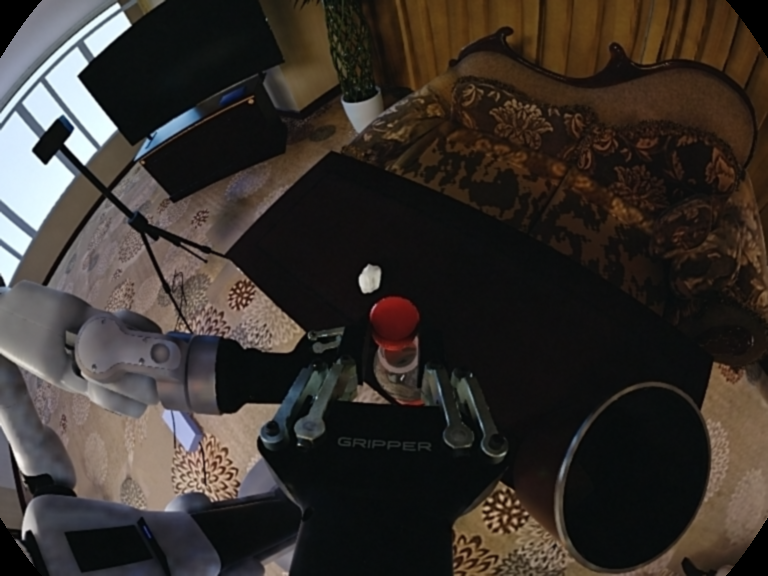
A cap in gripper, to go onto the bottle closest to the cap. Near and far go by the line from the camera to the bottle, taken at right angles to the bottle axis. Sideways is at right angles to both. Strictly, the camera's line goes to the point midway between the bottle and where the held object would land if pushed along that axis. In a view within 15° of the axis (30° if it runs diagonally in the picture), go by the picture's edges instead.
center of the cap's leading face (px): (394,327)
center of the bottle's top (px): (399,351)
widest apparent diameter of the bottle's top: 44 px
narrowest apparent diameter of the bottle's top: 42 px
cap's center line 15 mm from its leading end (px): (394,319)
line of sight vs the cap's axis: 19 degrees
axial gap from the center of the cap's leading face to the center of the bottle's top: 31 mm
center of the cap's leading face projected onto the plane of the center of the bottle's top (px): (401,341)
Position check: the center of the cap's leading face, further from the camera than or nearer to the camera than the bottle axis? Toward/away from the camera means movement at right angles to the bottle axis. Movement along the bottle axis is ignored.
further
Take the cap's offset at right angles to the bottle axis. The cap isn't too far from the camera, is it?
Yes, it is.
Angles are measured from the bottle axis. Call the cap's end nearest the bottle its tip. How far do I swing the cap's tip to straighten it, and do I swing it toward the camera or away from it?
5°, toward the camera
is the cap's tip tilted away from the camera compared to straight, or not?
yes
